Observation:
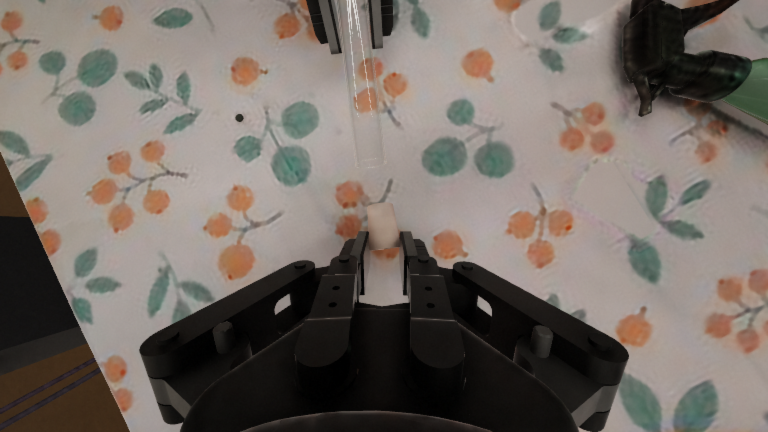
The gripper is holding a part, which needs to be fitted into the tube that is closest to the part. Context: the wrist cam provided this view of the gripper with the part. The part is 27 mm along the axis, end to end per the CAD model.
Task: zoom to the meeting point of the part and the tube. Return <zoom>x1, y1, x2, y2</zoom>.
<zoom>300, 110, 450, 260</zoom>
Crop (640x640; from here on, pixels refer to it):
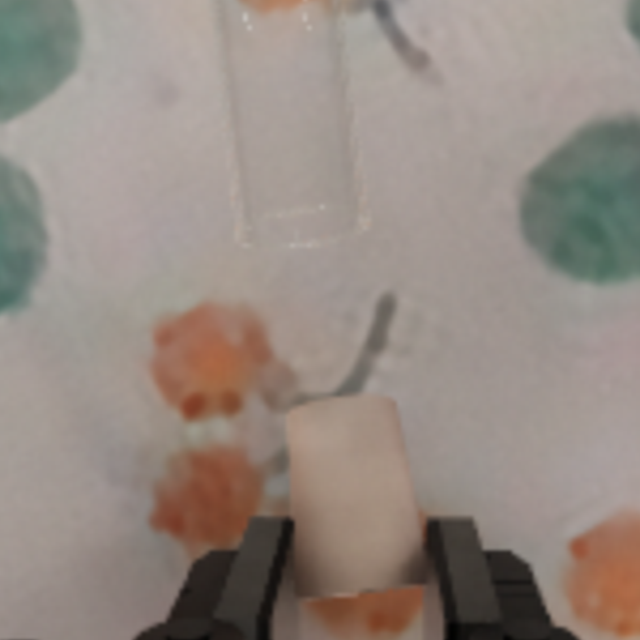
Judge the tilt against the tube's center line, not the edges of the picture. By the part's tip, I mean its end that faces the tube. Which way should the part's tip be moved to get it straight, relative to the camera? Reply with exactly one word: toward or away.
toward
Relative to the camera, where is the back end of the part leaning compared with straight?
Toward the camera
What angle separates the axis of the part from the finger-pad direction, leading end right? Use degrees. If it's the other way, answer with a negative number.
-7
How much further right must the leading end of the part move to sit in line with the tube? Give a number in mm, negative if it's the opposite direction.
-3
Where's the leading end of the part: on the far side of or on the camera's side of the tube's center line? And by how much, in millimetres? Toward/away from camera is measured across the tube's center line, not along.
Hard to tell from this view: somewhere between 4 mm to the camera's side and 7 mm to the far side. I'd look again from closer, or from another side.
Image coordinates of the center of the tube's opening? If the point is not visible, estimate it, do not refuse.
[303, 232]
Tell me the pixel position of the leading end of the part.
[341, 406]
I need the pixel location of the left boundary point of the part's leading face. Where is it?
[286, 412]
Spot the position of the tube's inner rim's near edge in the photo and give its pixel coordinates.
[300, 215]
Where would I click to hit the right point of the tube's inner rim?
[362, 225]
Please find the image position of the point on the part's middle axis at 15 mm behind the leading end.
[353, 508]
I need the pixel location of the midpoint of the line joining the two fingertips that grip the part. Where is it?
[361, 599]
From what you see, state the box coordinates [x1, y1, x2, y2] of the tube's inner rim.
[244, 214, 361, 248]
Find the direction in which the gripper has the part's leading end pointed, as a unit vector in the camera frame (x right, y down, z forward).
[-0.12, -0.98, 0.14]
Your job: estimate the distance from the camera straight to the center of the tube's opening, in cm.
16.2 cm
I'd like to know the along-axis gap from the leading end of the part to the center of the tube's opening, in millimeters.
26
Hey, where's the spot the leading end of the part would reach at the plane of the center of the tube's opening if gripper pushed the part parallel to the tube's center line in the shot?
[320, 230]
